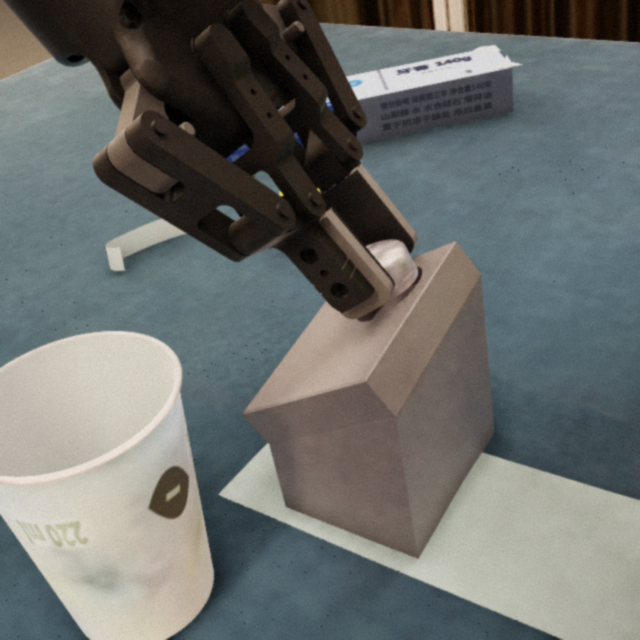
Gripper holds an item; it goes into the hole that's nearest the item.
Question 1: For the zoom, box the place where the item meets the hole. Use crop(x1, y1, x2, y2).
crop(330, 220, 460, 350)
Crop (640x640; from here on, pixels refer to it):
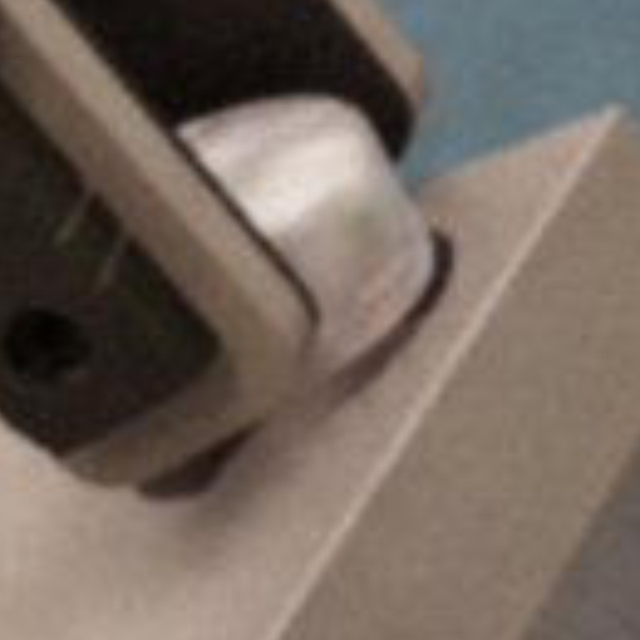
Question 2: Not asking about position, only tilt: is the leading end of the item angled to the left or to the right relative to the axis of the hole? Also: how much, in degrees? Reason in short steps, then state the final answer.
Leading end at (263, 322)
10 mm back along its center line: (210, 211)
If it were straight, that would be at (182, 223)
The difference has a component of 28.5 px to the right
At about 13.48 px/mm, that's 28.5 / 13.48 = 2.1 mm
Its back end leans asin(2.1 / 10) = 12° that way, so its leading end points to the left
Answer: Left, 12°
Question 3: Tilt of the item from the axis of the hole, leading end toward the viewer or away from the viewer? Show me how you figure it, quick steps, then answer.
If it were straight, the item would be seen about 72° from end-on
It's seen about 66° from end-on
Its back end leans 72 - 66 = 6° toward the viewer, so its leading end points away from the viewer
Answer: Away
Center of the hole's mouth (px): (290, 363)
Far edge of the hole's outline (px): (251, 315)
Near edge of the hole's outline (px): (332, 415)
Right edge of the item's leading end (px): (426, 236)
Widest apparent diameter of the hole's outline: 403 px
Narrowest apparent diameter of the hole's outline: 129 px
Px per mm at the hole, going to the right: 13.3
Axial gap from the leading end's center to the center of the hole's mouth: 4.0 mm
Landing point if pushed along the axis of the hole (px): (295, 362)
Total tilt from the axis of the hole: 14°
